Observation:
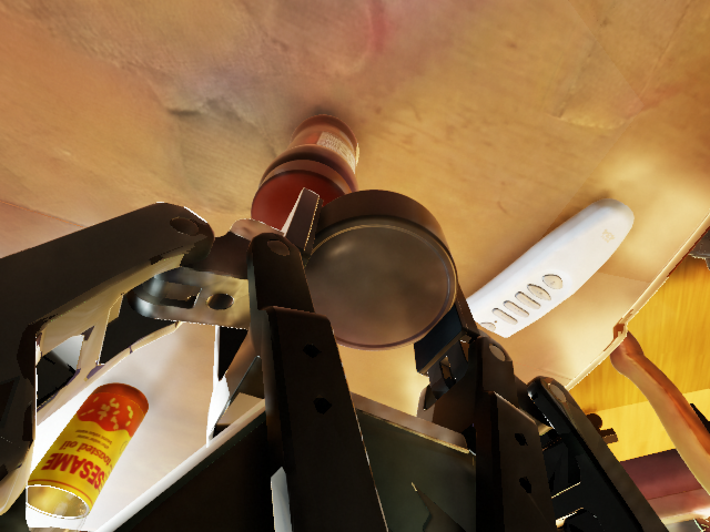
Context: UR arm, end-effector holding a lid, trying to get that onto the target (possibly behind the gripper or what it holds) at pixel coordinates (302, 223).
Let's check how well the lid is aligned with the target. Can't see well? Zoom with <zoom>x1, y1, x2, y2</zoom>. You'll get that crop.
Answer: <zoom>160, 0, 580, 420</zoom>
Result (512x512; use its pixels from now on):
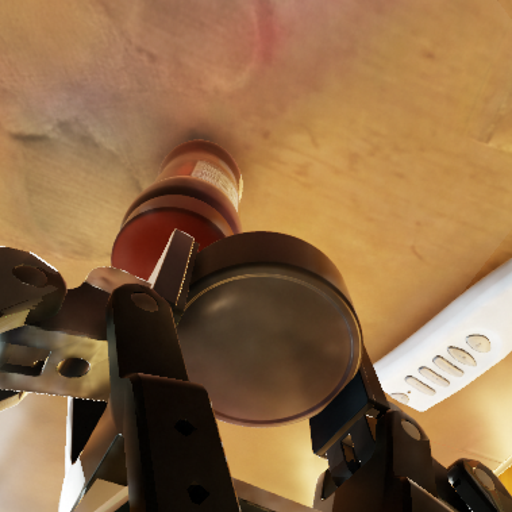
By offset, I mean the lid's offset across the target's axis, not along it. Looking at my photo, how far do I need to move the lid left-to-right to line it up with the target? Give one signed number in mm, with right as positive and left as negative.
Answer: -26.8 mm
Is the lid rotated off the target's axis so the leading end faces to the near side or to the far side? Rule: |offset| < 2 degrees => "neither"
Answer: neither
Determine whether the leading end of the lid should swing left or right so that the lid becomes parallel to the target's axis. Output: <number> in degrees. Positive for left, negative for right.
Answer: +1
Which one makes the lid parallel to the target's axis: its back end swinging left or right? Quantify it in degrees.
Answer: Right, 1 degree
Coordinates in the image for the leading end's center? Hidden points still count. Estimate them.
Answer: [259, 315]
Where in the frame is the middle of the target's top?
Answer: [173, 272]
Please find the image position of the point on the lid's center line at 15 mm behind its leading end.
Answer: [260, 347]
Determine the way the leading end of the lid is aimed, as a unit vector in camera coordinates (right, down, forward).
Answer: [0.03, -0.55, 0.83]
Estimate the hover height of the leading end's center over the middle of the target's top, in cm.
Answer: 2.25 cm
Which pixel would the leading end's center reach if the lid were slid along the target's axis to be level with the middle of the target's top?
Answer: [256, 278]
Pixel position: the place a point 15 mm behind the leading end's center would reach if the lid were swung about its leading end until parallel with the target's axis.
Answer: [261, 346]
